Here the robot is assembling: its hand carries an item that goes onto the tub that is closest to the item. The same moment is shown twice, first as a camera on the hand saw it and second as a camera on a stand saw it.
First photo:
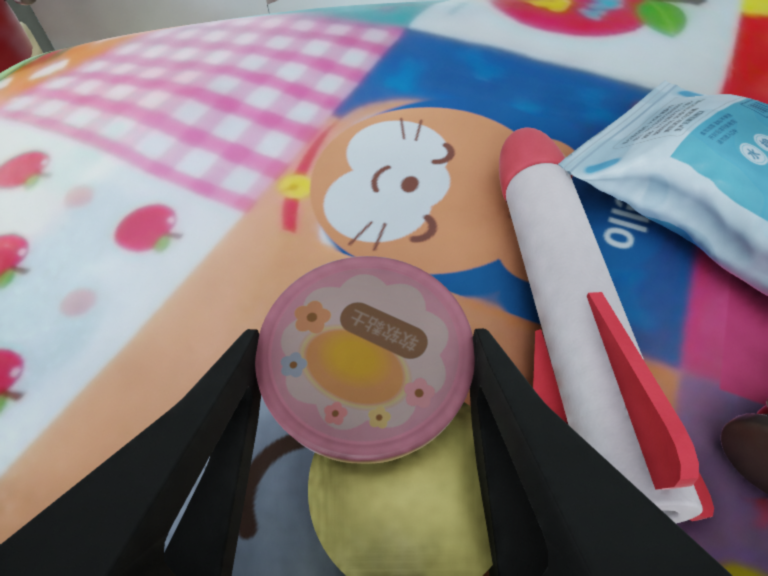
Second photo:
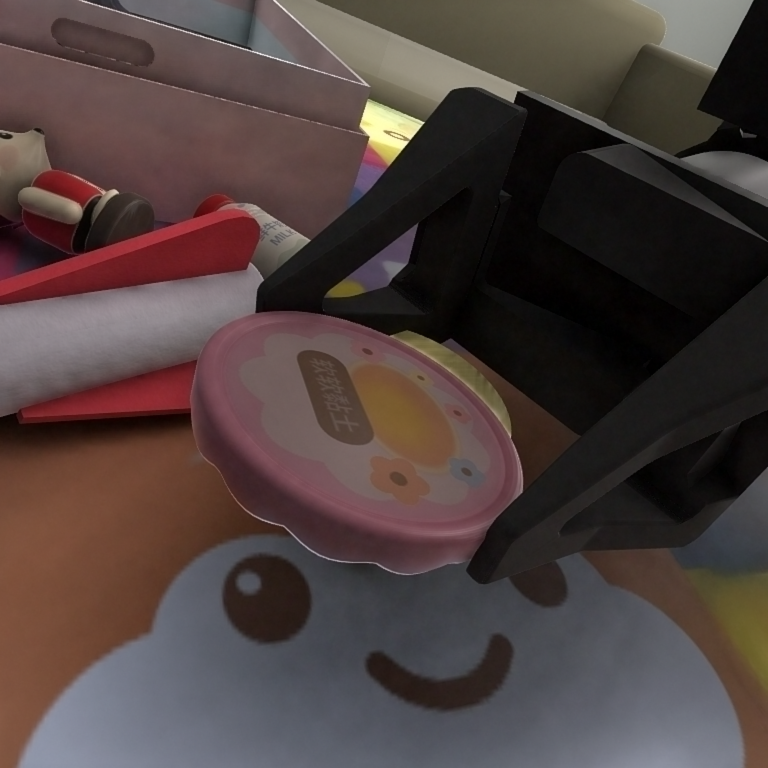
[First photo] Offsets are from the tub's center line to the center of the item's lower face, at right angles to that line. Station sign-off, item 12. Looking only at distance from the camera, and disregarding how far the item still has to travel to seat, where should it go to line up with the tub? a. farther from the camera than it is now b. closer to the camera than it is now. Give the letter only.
b
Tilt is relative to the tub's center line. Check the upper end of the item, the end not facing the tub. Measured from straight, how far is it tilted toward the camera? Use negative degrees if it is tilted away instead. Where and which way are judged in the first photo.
7°
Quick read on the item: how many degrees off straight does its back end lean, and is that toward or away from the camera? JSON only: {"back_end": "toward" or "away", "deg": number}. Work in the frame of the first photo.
{"back_end": "toward", "deg": 7}
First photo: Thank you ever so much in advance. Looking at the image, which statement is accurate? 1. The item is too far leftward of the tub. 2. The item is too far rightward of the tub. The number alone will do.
1
